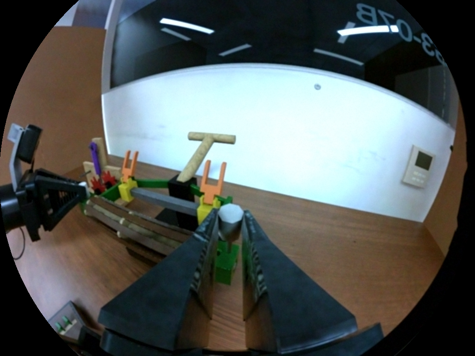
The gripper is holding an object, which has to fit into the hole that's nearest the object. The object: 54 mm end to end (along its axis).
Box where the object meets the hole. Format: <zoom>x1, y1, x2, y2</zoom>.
<zoom>160, 190, 260, 290</zoom>
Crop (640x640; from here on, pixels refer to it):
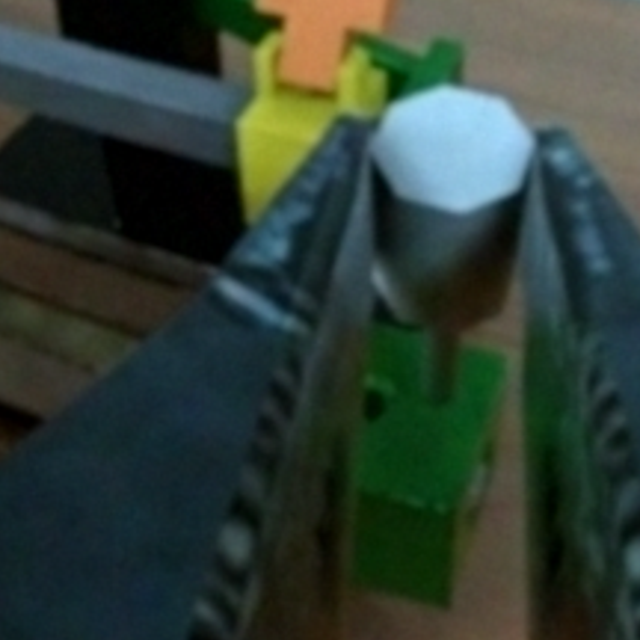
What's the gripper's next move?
Tilt the object's upper end 12.4° farther from the camera, pivoting on its leading end. Move the object 9 mm left and 3 mm farther from the camera. Then push it straight in.
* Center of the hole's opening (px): (368, 399)
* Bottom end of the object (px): (438, 404)
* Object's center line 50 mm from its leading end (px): (451, 172)
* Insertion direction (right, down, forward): [-0.06, 0.90, 0.43]
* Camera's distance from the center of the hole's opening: 14.4 cm
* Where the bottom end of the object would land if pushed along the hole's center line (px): (438, 416)
